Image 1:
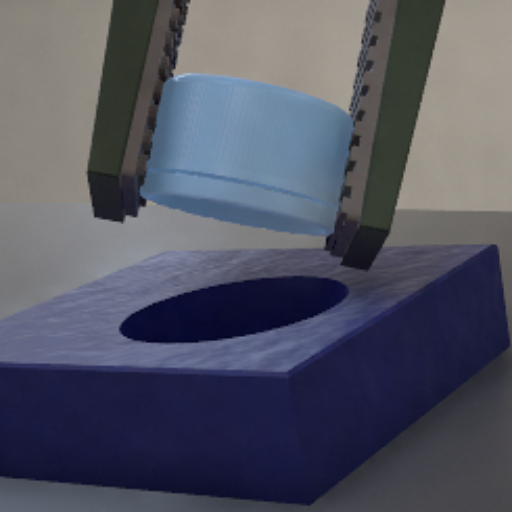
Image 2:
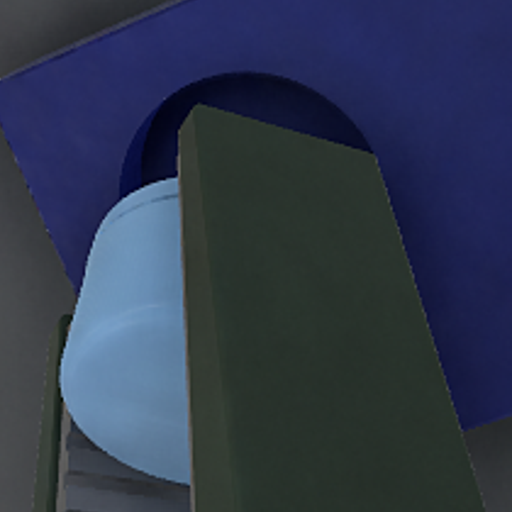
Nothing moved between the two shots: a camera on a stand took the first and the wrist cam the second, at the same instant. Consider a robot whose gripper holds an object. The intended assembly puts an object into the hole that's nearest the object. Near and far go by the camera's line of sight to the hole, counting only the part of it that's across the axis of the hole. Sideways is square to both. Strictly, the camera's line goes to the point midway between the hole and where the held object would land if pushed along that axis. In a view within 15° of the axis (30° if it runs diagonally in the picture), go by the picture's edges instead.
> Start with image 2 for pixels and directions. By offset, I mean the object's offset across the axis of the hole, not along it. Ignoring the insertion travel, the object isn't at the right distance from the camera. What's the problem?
It's too far from the camera.
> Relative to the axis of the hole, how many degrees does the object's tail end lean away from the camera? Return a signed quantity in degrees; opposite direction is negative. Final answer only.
22.6
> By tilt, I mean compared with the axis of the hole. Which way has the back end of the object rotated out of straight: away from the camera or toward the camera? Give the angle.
Away from the camera, 22.6°
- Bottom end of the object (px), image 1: (237, 215)
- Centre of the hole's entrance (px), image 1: (234, 307)
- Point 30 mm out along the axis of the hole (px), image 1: (201, 122)
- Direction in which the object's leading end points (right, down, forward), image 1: [-0.19, 0.98, -0.05]
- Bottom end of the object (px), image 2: (219, 268)
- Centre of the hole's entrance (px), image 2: (250, 205)
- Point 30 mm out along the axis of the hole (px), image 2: (204, 302)
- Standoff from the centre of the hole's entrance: 1.5 cm
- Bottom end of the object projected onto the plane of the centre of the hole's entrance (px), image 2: (240, 224)
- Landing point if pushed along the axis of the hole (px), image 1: (253, 303)
